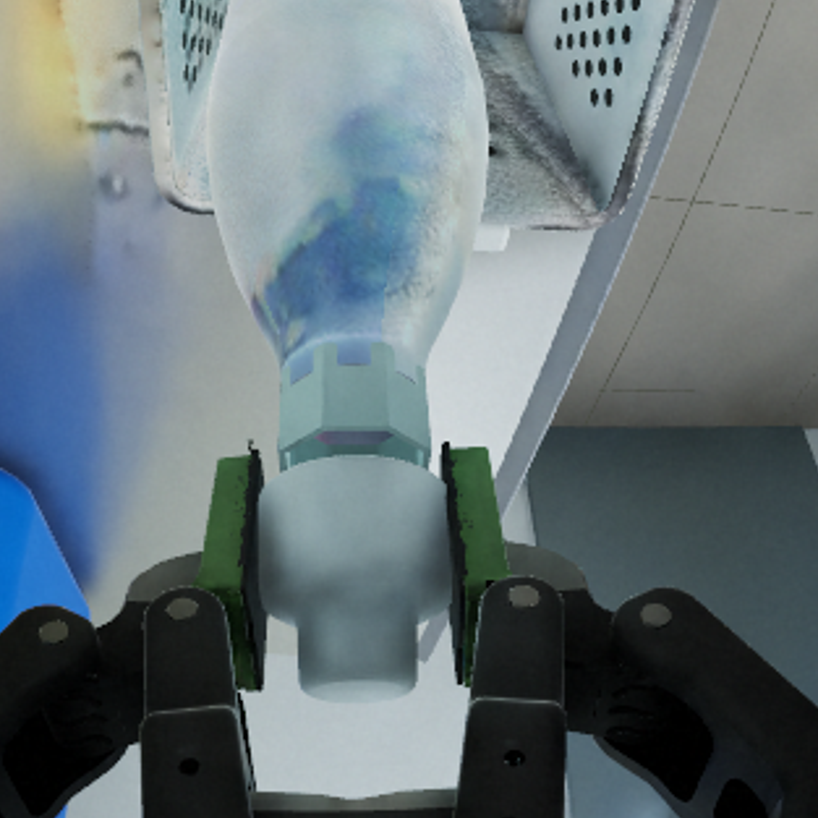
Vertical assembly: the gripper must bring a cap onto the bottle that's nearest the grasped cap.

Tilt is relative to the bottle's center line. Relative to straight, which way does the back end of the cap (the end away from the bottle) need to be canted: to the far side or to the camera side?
Camera side
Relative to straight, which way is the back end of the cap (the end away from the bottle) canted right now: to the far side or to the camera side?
Far side
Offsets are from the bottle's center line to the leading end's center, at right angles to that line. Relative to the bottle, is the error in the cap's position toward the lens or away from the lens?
Away from the lens
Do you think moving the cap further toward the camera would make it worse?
No
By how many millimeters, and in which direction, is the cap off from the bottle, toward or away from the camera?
2.0 mm away from the camera
